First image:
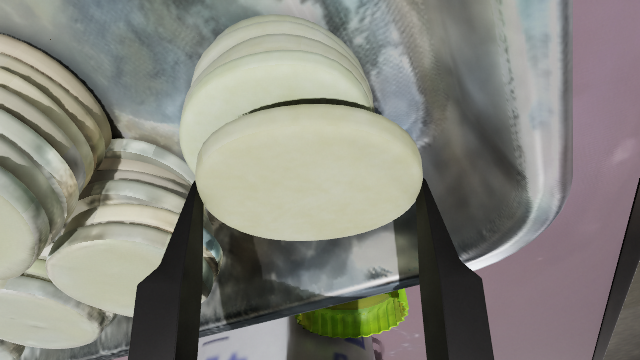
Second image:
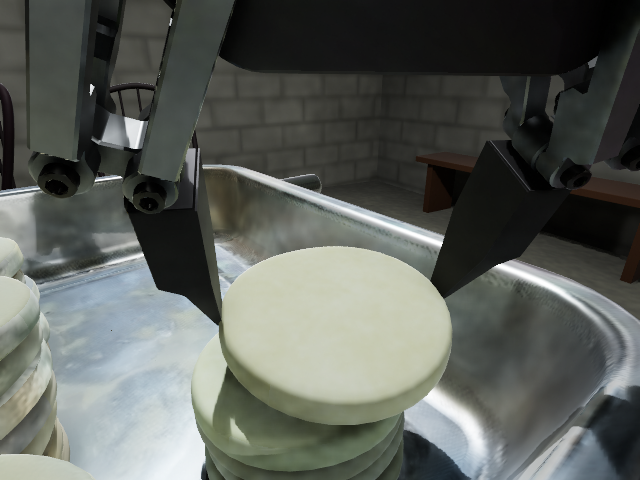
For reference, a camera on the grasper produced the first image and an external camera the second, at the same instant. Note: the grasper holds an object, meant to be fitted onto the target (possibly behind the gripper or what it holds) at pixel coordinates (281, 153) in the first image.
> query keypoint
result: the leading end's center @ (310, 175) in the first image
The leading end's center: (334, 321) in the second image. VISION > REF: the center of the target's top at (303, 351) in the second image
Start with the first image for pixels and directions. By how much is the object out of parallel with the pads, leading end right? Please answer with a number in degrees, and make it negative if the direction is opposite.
0
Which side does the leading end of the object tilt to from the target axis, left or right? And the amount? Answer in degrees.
left, 1°
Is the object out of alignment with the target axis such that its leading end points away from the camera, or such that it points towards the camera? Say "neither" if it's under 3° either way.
towards
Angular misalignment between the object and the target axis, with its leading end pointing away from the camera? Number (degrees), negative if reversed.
-10
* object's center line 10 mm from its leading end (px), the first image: (310, 199)
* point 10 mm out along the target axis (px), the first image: (279, 172)
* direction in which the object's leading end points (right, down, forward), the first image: [-0.03, -0.82, 0.57]
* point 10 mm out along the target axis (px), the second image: (302, 328)
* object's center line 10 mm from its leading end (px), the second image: (336, 300)
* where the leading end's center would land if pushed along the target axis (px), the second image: (333, 348)
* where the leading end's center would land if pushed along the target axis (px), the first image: (310, 154)
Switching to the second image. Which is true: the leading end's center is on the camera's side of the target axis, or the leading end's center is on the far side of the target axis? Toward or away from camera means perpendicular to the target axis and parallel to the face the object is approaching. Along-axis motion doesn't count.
far side
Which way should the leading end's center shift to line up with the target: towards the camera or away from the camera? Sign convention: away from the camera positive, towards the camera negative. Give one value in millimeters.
-1.6
